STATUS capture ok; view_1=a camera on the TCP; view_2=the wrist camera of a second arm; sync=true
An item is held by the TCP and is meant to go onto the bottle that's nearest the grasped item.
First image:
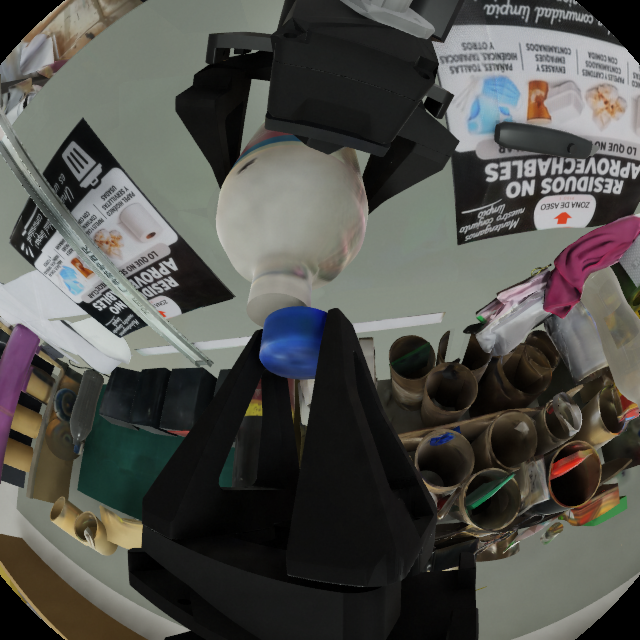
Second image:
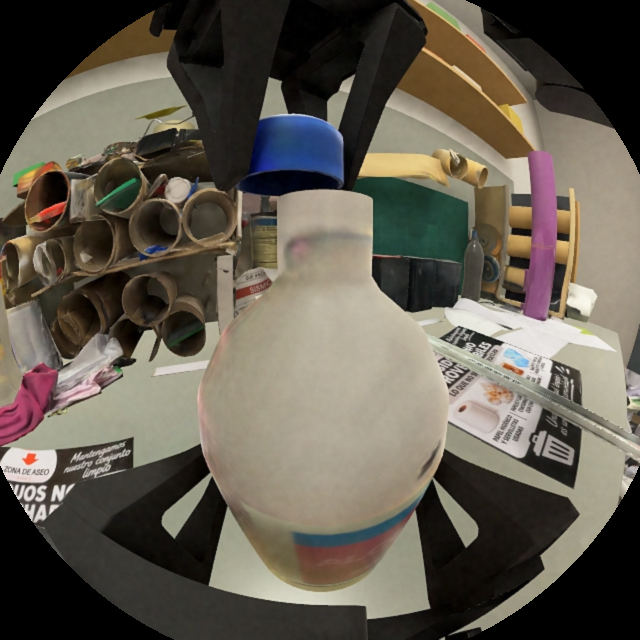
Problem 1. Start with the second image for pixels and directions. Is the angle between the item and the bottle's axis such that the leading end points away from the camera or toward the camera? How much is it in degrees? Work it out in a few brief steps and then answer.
Leading end at (288, 185)
10 mm back along its center line: (289, 152)
If it were straight, that would be at (289, 151)
The difference has a component of 0.2 px away from the camera
At about 1.33 px/mm, that's 0.2 / 1.33 = 0.2 mm
Its back end leans asin(0.2 / 10) = 1° that way, so its leading end points toward the camera
Answer: Toward, 1 deg
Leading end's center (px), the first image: (301, 328)
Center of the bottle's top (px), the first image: (278, 313)
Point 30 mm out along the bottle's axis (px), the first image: (270, 390)
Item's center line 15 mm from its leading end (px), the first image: (299, 365)
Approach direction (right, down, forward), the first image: [0.01, -0.82, 0.57]
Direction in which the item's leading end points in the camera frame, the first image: [0.02, -0.83, 0.55]
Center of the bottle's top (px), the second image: (324, 200)
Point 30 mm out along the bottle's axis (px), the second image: (324, 102)
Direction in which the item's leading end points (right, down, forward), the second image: [-0.01, 0.96, 0.28]
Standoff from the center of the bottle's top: 4.4 mm
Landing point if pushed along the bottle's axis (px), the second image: (288, 201)
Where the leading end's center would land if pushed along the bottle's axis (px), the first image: (302, 319)
